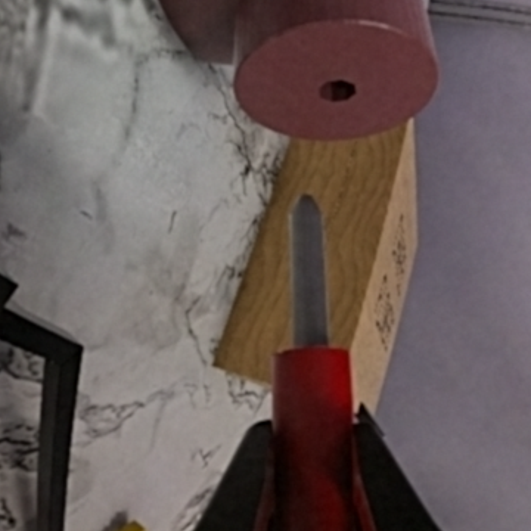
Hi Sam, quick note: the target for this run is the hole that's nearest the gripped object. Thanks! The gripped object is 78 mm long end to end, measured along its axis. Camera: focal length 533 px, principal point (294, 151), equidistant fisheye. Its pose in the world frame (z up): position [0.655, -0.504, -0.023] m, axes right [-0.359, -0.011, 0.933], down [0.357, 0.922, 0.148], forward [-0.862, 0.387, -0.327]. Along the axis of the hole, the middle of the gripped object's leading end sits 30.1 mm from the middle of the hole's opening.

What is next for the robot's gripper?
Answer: Swing the gripped object's tail end 6 degrees further from the camera, pivoting on its leading end. Move the gripped object 9.0 mm to the right and 2.7 mm further from the camera. Then push it straight in.
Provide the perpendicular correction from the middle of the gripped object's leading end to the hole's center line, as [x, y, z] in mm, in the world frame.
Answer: [-4.7, 1.3, 8.0]
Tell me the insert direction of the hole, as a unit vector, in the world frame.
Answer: [-0.71, -0.63, -0.31]
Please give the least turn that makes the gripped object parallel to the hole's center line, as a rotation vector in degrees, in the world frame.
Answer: [-2, 0, 5]
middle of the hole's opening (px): (337, 91)
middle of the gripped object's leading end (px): (305, 196)
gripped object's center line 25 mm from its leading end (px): (309, 302)
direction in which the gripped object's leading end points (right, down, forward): [-0.03, -0.83, 0.56]
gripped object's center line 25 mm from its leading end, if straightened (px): (309, 305)
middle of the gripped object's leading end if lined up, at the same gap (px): (345, 199)
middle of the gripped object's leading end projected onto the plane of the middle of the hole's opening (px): (301, 87)
